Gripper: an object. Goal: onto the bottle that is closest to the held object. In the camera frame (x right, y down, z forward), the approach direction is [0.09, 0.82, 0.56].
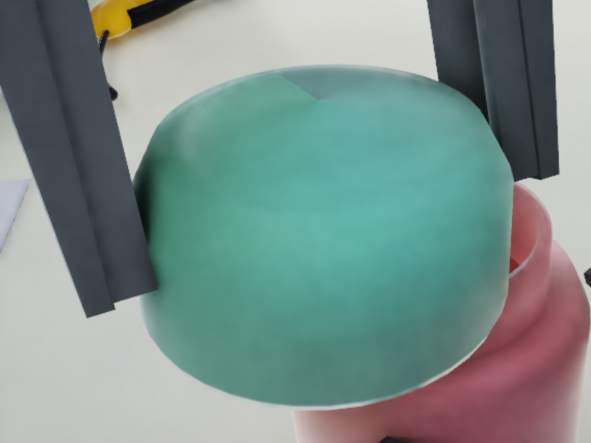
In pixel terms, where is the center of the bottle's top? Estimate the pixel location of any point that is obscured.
(428, 227)
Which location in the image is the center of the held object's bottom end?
(325, 281)
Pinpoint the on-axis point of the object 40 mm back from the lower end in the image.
(319, 104)
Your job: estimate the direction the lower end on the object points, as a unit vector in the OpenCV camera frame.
[0.02, 0.85, 0.53]
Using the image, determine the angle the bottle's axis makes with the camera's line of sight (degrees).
53 degrees
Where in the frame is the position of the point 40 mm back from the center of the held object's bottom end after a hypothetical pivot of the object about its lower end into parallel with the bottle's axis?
(303, 109)
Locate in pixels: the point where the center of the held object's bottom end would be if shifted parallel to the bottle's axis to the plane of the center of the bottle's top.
(329, 309)
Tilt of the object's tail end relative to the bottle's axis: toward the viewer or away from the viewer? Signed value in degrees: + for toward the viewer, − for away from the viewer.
-2
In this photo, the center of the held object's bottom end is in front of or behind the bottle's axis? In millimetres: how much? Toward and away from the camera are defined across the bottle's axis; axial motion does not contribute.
in front, 26 mm
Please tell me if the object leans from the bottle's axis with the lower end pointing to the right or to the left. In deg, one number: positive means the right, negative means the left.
-4
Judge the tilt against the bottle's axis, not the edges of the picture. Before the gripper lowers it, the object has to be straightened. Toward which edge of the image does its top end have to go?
Left
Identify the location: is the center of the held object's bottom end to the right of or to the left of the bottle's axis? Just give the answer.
left
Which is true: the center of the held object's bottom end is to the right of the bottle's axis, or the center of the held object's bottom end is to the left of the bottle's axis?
left
